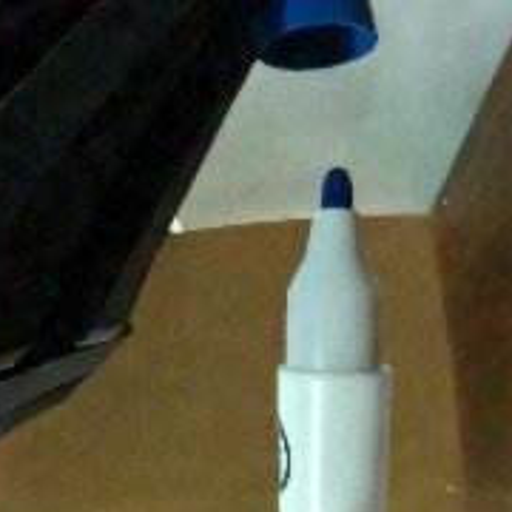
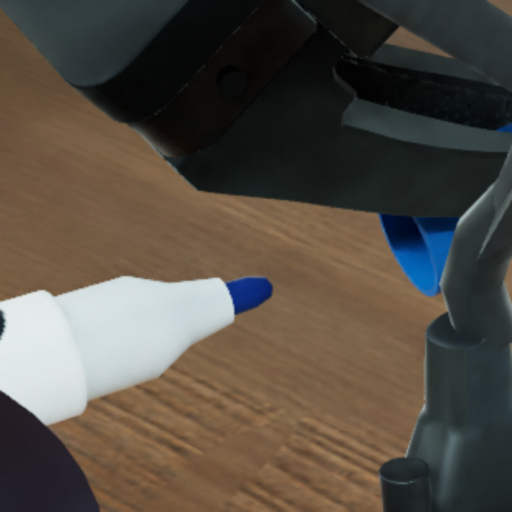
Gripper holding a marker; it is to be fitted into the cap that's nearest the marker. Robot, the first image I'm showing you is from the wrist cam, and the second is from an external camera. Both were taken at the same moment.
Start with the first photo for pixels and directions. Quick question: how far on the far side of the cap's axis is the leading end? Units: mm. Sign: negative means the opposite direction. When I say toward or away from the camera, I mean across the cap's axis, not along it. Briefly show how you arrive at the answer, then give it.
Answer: The first photo: leading end at (337, 166), cap at (317, 47)
The second photo: leading end at (272, 285), cap at (406, 240)
Let g be the gap along the axis, d the offset away from the first photo's camera, and s the offset to the right in the first photo
s ≈ -0.2 mm
In the first photo it looks 16.8 mm out along the axis: 0.89 g + 0.45 d = 16.8
In the second photo it looks -2.0 mm across the axis (down is positive): -0.52 d + 0.85 s = -2.0
Solving: g = 17.1 mm, d = 3.5 mm
Final answer: 3.5

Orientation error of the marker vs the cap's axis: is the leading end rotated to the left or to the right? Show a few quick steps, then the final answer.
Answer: Leading end at (337, 166)
30 mm back along its center line: (334, 383)
If it were straight, that would be at (369, 380)
The difference has a component of 35.3 px to the left
At about 7.34 px/mm, that's 35.3 / 7.34 = 4.8 mm
Its back end leans asin(4.8 / 30) = 9° that way, so its leading end points to the right
Final answer: Right
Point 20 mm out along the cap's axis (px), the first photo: (341, 182)
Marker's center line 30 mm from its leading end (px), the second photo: (42, 357)
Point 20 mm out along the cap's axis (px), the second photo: (263, 308)
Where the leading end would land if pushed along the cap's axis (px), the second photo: (392, 228)
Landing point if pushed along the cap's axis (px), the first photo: (318, 58)

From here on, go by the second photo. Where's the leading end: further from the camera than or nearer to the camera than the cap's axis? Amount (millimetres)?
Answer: Further, 3.0 mm

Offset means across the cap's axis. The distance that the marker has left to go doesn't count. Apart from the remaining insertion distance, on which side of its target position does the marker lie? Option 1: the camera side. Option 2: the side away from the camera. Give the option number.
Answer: 2
